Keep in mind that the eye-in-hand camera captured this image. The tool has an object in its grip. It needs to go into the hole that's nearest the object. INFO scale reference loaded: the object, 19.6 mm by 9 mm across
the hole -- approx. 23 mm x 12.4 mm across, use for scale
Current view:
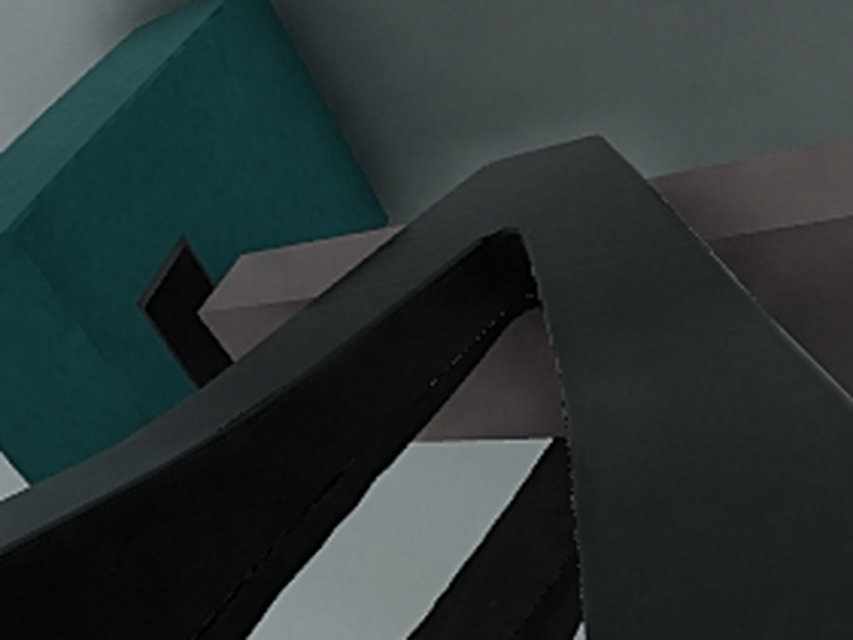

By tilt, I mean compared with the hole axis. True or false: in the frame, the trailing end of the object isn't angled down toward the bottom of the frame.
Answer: False
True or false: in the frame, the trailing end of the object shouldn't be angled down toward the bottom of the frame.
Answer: True
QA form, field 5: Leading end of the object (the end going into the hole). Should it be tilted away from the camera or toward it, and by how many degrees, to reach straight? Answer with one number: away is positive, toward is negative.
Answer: -13°
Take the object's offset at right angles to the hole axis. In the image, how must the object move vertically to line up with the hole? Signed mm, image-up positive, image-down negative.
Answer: +1.6 mm
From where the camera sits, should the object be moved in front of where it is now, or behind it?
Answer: behind
